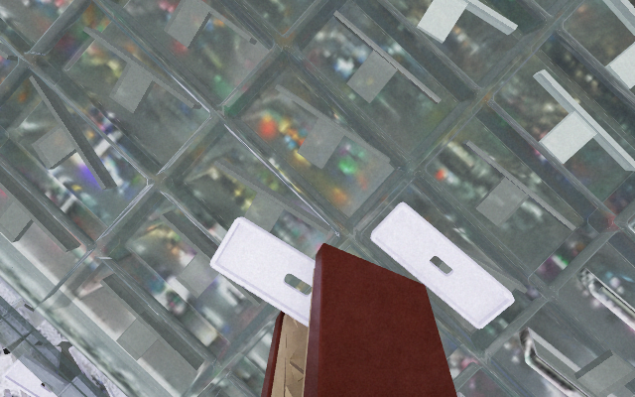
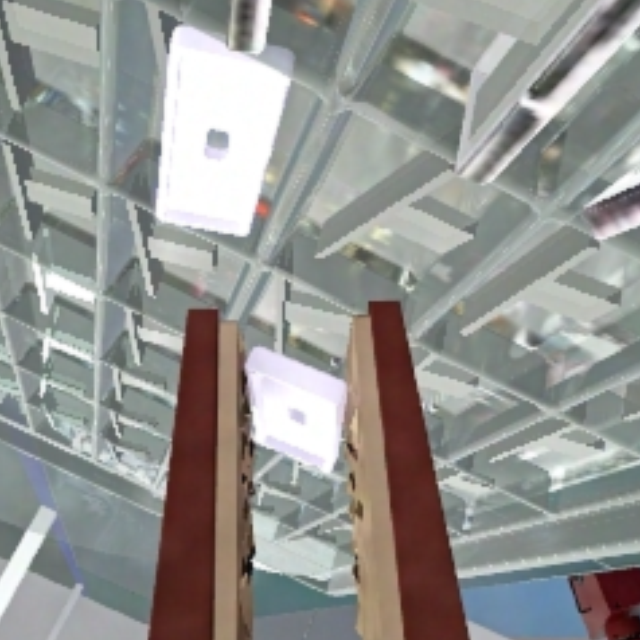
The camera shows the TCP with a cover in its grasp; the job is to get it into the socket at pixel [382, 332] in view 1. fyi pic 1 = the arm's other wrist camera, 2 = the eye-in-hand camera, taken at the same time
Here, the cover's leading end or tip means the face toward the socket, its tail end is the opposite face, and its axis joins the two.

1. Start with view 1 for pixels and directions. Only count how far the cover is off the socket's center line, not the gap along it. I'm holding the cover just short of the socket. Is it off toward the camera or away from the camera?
It's off toward the camera.

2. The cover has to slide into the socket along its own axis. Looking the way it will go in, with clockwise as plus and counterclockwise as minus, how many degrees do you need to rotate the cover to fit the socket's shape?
+12°

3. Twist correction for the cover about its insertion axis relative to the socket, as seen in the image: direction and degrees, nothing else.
clockwise 12°

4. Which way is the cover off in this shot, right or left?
It's off to the left.

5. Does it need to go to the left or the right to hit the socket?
right
